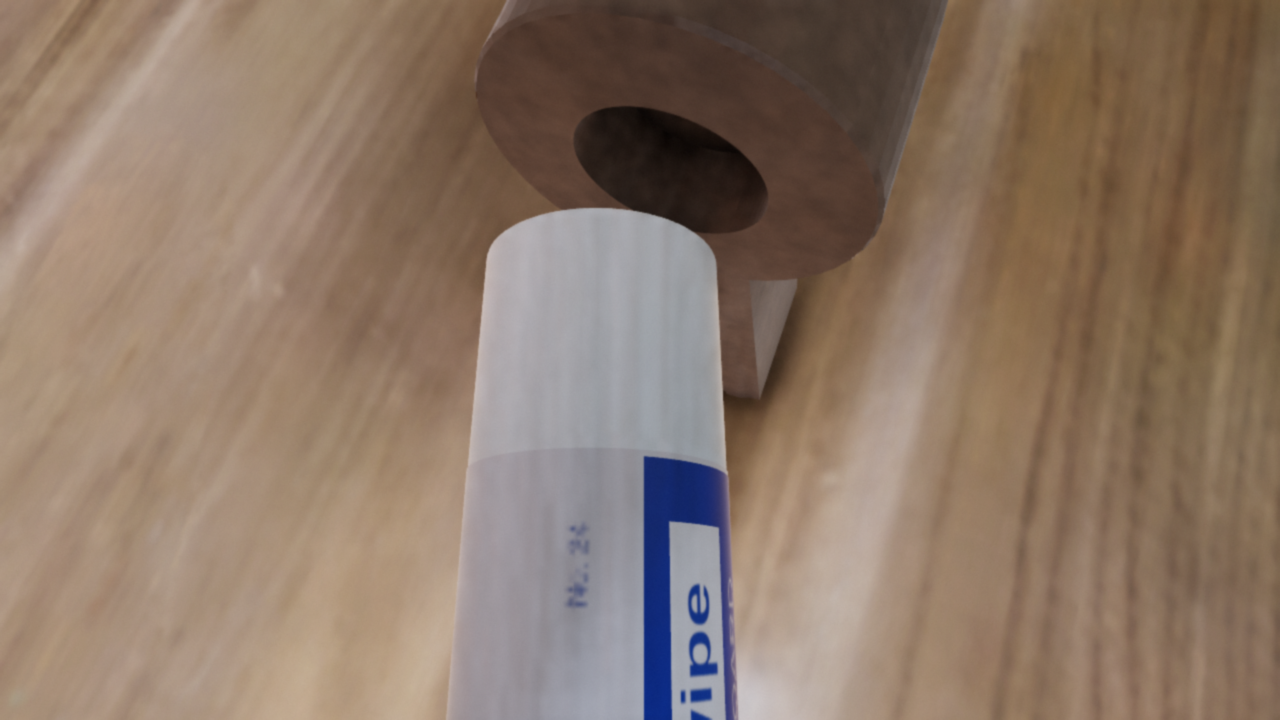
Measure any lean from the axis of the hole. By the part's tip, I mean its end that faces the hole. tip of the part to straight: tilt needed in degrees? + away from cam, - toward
-7°
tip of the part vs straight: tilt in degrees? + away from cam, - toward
+7°
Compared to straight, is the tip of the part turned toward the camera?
No
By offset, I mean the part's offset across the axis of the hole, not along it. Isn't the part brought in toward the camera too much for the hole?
Yes
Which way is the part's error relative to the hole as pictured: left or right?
Left
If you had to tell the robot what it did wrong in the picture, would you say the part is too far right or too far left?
I'd say it's too far left.
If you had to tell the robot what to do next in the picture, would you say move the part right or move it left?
I'd say move it right.
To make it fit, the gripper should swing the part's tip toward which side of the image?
Right
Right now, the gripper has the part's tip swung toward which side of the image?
Left
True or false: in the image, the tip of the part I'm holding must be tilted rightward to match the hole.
True
